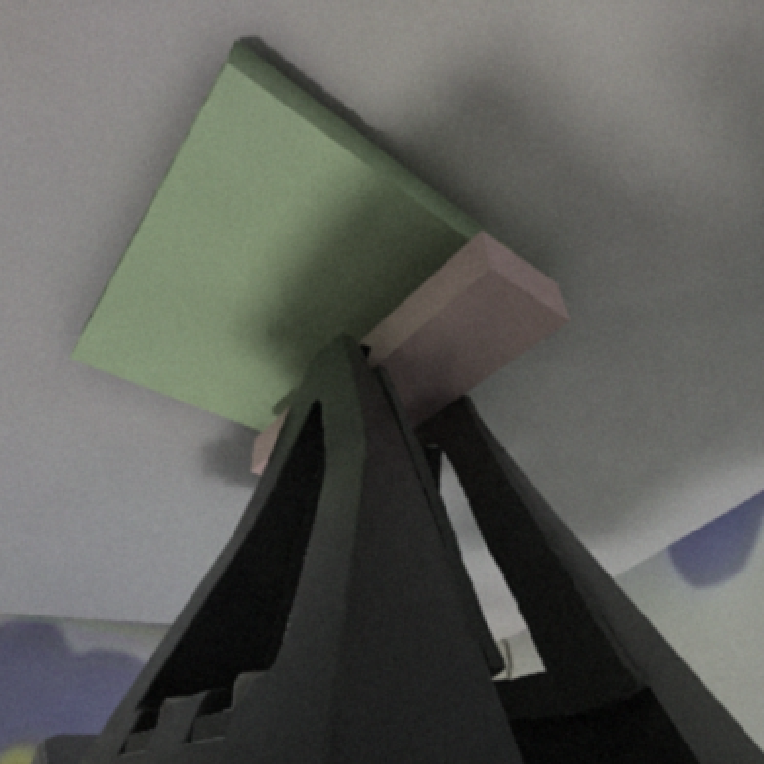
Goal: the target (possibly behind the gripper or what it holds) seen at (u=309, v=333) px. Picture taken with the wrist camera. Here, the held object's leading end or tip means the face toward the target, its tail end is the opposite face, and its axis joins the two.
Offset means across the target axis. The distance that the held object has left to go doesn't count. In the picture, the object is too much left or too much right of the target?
Too much right
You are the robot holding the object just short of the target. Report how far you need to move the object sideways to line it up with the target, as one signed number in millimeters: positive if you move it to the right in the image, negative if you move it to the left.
-15.6 mm
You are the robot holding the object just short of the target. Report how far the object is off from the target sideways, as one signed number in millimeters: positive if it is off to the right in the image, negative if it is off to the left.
+15.6 mm
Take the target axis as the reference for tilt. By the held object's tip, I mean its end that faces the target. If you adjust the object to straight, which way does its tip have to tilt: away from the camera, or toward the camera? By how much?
Away from the camera, 3 degrees
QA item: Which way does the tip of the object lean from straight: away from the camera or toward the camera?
The tip leans 3° toward the camera.
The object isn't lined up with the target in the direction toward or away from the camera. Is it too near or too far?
Too far
